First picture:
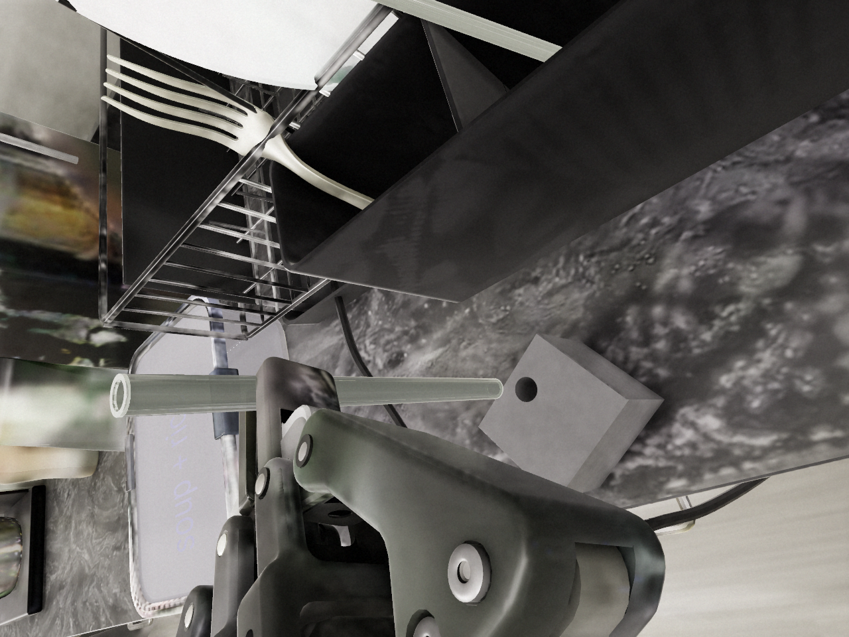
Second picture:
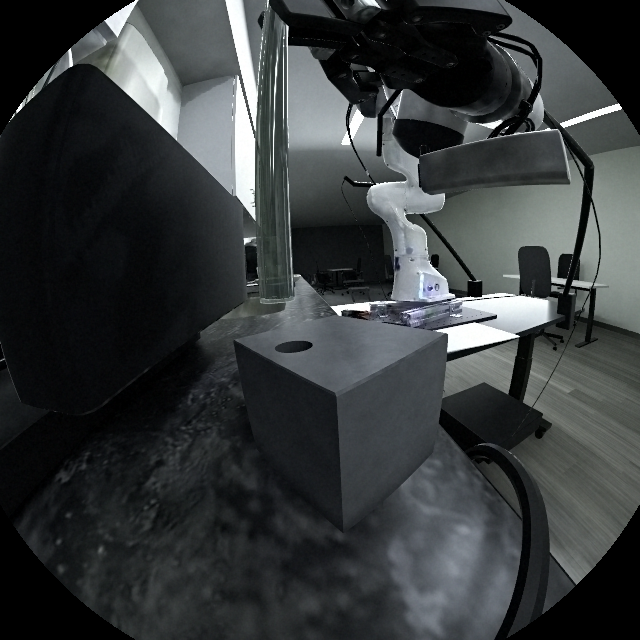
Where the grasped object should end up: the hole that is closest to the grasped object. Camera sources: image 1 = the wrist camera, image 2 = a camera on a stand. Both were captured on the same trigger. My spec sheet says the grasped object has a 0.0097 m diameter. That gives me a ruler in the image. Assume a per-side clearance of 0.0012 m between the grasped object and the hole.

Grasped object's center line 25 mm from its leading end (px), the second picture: (272, 211)
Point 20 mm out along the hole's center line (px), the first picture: (504, 388)
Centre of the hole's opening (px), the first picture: (526, 389)
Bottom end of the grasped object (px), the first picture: (494, 388)
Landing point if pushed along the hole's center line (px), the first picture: (511, 389)
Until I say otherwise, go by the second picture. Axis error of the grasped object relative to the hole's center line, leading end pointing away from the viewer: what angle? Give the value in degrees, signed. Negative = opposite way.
0
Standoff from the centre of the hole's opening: 0.016 m
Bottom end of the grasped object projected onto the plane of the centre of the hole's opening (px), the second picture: (283, 355)
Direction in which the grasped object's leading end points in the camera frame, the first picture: [0.64, 0.10, 0.76]
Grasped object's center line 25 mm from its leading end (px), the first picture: (464, 389)
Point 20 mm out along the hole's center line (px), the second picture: (287, 283)
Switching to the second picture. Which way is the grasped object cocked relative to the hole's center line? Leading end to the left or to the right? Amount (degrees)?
2 degrees left
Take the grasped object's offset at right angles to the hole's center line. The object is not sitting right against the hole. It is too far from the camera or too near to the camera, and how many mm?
Too near to the camera, by 7 mm.
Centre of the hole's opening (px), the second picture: (293, 346)
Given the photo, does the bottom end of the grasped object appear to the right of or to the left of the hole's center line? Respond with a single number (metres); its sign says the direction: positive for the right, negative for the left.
-0.003
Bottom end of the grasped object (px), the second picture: (277, 300)
